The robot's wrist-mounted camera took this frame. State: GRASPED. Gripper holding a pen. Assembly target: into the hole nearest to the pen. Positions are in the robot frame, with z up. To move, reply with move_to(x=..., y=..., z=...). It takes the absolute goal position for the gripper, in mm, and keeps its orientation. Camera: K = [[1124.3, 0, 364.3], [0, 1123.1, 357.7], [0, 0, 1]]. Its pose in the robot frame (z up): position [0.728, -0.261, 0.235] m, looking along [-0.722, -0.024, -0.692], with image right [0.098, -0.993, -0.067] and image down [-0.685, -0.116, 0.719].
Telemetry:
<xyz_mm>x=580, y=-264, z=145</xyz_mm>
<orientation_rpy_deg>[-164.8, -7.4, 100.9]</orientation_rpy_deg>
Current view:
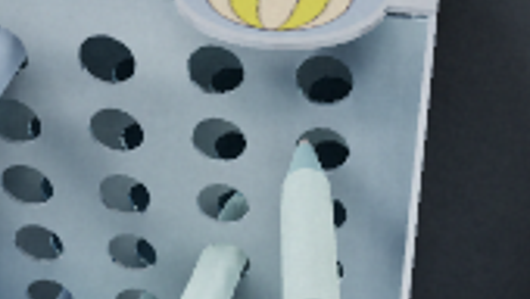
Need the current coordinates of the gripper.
x=580, y=-264, z=145
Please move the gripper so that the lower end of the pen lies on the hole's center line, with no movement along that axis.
move_to(x=577, y=-268, z=145)
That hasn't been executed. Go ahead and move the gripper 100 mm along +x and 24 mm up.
move_to(x=680, y=-264, z=169)
